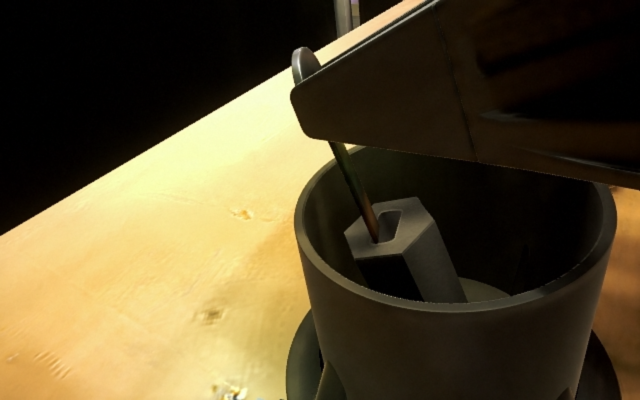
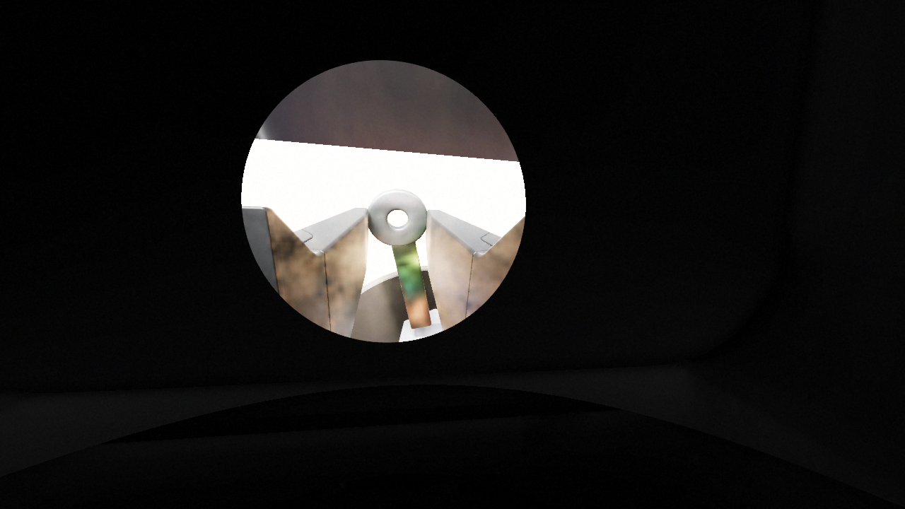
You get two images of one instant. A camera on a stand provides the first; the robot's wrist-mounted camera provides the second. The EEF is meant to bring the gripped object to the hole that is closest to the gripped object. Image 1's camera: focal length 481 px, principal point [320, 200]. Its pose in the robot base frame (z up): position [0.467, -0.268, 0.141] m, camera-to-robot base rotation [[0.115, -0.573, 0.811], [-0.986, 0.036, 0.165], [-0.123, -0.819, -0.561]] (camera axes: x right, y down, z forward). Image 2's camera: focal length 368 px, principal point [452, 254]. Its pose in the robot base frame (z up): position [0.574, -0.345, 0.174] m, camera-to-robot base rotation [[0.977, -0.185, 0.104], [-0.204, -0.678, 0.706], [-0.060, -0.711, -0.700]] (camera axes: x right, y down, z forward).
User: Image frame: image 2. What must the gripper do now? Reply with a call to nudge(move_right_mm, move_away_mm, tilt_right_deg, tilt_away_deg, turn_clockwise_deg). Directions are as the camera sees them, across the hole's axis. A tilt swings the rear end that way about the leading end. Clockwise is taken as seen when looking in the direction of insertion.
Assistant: nudge(3.7, -2.4, 1, 3, 10)
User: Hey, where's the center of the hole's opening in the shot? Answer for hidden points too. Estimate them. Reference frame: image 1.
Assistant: [386, 226]
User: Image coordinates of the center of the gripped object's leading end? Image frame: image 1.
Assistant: [377, 235]
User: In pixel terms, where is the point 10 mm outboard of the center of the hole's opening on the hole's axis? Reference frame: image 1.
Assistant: [373, 199]
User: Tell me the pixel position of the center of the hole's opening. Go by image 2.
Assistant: [432, 329]
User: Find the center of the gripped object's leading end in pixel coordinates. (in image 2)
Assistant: [421, 327]
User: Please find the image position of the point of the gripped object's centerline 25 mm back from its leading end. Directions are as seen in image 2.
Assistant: [409, 272]
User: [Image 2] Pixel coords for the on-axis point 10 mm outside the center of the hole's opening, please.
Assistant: [428, 308]
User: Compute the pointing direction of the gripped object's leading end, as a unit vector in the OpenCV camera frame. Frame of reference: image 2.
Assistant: [0.13, 0.86, 0.49]
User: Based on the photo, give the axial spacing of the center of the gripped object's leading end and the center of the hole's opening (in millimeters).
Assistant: 0
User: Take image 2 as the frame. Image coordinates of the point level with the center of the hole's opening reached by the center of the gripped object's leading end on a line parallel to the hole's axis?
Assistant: [421, 328]
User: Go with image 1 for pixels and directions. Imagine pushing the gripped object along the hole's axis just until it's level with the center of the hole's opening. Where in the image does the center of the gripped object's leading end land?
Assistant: [378, 236]
